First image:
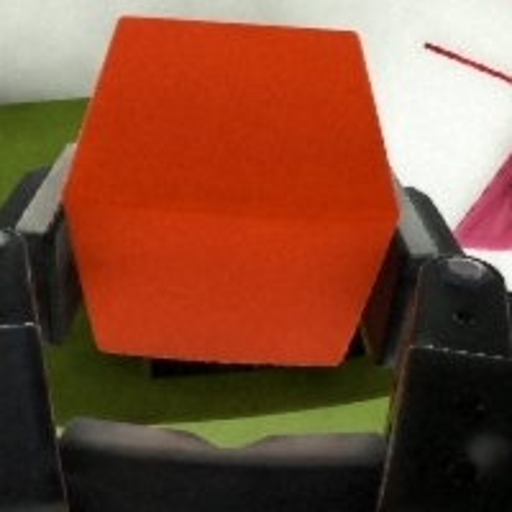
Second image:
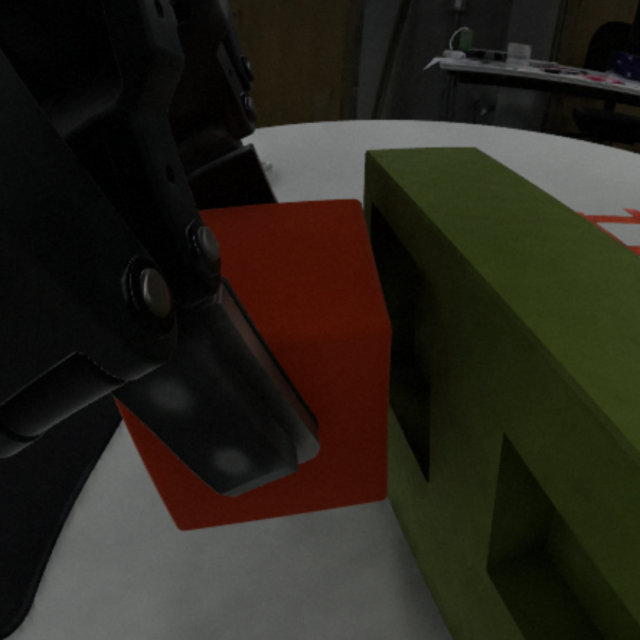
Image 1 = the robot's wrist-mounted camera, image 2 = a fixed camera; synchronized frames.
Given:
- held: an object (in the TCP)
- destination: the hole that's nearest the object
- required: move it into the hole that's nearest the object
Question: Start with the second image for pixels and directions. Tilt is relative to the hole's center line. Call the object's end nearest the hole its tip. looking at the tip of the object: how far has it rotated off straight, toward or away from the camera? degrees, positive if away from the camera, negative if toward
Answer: -4°
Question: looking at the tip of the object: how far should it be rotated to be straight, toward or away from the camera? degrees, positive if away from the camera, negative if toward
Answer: +4°
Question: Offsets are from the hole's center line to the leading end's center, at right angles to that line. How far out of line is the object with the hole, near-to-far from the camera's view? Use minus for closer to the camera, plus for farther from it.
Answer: -6.2 mm
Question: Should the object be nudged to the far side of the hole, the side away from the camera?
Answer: Yes
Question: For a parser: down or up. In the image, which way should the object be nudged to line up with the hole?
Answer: up
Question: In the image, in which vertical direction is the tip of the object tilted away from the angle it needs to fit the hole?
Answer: Down
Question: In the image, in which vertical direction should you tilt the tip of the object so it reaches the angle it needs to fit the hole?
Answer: Up
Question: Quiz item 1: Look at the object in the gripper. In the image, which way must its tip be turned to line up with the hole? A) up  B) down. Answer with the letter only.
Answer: A
